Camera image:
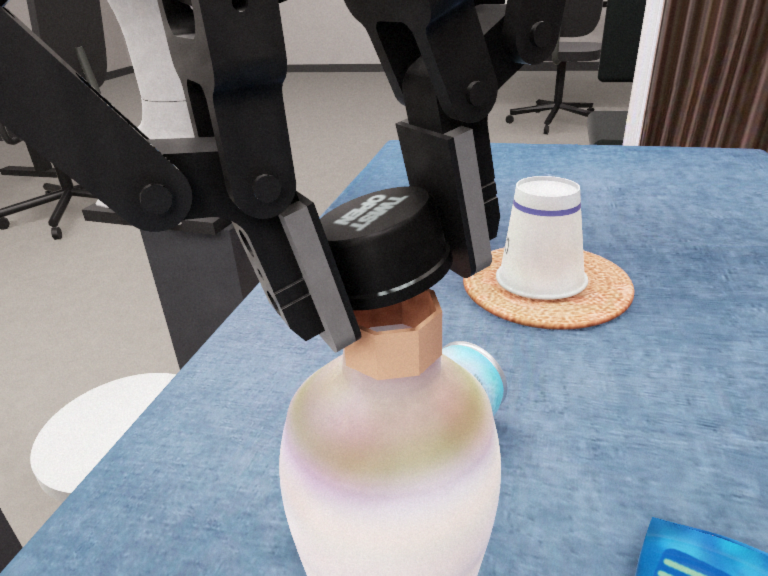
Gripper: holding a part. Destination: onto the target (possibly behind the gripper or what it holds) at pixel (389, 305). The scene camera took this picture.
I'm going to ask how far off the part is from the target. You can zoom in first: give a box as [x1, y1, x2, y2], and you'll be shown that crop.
[300, 170, 480, 350]
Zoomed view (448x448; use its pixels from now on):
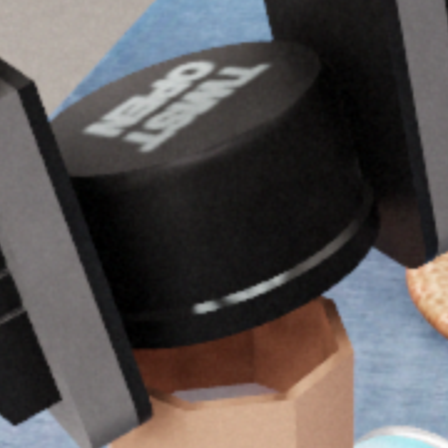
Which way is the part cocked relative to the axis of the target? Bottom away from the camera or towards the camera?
towards
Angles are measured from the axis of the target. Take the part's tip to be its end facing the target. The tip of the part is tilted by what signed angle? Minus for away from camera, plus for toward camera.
+3°
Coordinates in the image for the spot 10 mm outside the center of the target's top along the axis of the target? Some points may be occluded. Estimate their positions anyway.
(219, 252)
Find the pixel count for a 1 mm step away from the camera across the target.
5.0
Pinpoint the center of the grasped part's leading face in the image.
(221, 258)
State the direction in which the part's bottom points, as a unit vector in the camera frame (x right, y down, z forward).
[0.30, 0.85, 0.44]
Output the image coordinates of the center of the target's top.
(223, 337)
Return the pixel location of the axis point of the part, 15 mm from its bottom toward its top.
(175, 124)
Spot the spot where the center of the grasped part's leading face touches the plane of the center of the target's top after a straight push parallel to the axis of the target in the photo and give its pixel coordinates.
(225, 337)
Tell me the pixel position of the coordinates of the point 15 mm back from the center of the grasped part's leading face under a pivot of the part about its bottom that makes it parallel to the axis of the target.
(214, 120)
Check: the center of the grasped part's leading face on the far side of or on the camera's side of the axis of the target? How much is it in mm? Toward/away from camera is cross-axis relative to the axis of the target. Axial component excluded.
0.0 mm
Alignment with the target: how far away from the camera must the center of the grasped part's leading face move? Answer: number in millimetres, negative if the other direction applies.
0.0
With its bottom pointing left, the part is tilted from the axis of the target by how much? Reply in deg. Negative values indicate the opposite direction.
-15
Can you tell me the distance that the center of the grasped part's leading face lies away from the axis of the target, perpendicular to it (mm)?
0.2 mm
